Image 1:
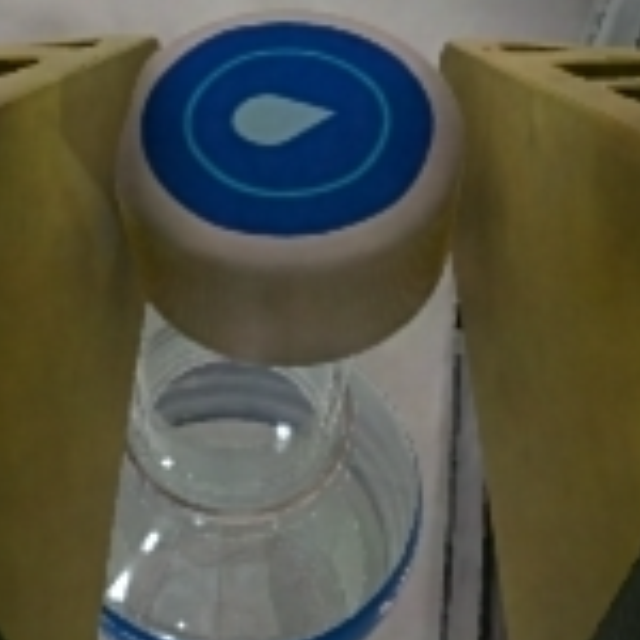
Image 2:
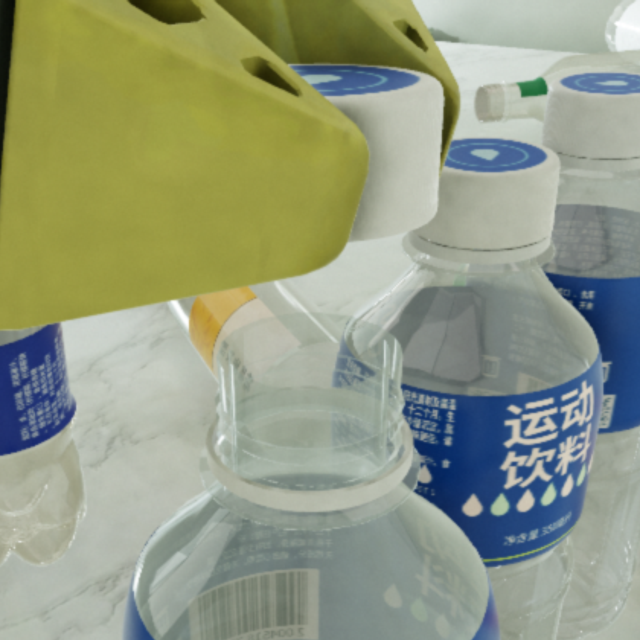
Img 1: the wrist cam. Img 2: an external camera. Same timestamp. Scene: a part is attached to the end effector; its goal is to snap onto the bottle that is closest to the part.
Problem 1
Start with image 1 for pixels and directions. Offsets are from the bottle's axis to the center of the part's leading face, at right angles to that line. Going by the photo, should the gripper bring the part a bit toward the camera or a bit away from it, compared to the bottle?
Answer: A bit toward the camera, 2.5 mm.
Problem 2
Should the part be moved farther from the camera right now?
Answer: No
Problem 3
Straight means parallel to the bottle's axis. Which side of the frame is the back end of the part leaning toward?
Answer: Left
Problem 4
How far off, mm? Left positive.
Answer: -4.5 mm
